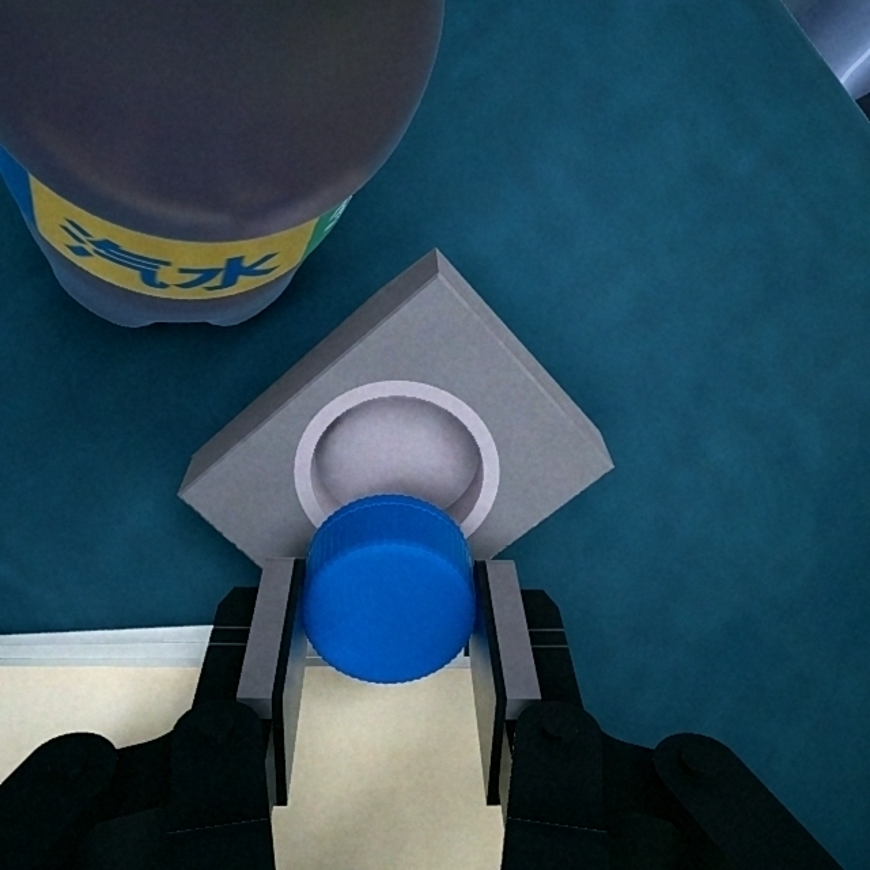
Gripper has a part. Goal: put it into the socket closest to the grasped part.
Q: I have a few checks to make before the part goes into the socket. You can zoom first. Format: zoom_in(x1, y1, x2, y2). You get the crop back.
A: zoom_in(160, 280, 620, 740)
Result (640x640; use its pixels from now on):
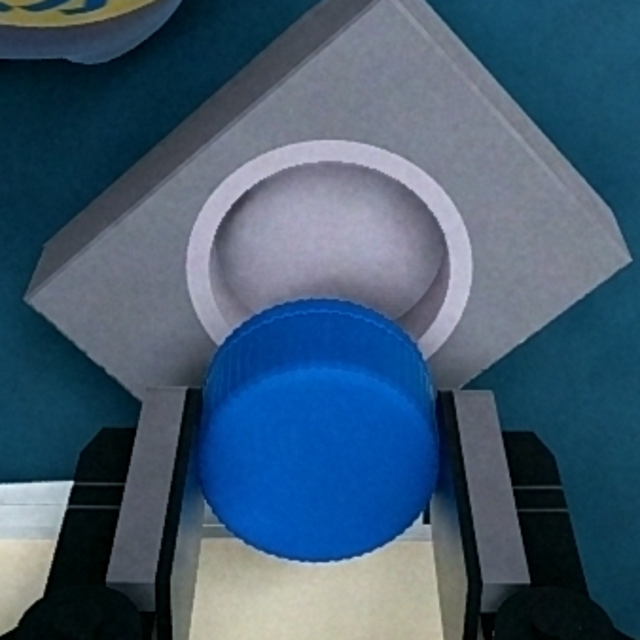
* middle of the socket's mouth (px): [329, 272]
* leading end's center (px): [318, 397]
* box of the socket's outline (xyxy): [209, 162, 449, 374]
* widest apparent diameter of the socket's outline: 241 px
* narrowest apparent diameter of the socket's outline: 212 px
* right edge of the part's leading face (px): [432, 397]
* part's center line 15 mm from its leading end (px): [319, 463]
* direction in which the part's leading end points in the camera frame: [-0.05, -0.43, 0.90]
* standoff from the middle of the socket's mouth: 4.0 mm
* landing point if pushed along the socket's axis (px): [318, 381]
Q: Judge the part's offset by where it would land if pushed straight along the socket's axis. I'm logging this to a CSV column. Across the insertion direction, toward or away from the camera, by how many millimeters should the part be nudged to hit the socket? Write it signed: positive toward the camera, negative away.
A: 17.0
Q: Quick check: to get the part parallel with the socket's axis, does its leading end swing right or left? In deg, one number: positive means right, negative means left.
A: +1
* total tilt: 1°
